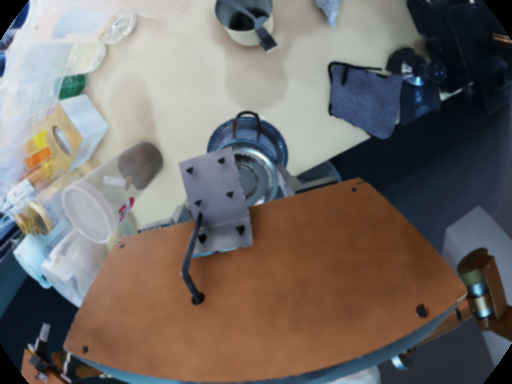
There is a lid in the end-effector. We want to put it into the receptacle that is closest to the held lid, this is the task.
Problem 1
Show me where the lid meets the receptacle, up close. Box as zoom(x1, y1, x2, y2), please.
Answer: zoom(170, 120, 300, 250)
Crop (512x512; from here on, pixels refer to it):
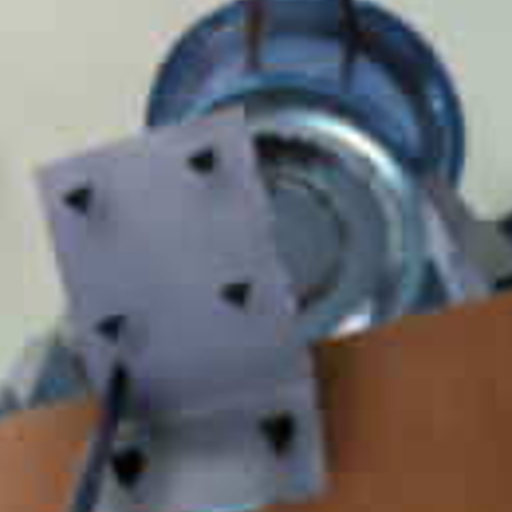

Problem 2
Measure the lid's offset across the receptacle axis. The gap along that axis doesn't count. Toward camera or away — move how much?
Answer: 4.4 mm toward the camera.

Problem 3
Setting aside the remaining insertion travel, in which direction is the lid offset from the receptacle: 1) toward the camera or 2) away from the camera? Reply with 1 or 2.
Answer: 2

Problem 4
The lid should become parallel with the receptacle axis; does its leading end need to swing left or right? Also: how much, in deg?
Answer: Right, 7°

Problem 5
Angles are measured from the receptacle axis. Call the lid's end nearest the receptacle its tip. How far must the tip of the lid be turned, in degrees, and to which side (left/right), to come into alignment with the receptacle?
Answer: 7 degrees, right

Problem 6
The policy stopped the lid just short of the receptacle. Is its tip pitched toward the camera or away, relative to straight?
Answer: Its tip is pitched away from the camera.

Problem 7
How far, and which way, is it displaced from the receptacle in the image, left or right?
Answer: 2.0 mm left
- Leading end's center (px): x=266, y=242
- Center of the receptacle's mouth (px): x=283, y=214
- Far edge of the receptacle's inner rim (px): x=253, y=321
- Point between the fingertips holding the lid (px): x=268, y=249
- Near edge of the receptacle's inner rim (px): x=318, y=90
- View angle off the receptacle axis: 27°
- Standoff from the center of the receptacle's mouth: 7.8 mm
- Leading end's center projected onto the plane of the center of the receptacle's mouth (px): x=271, y=227
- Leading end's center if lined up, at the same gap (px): x=279, y=229
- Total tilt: 8°
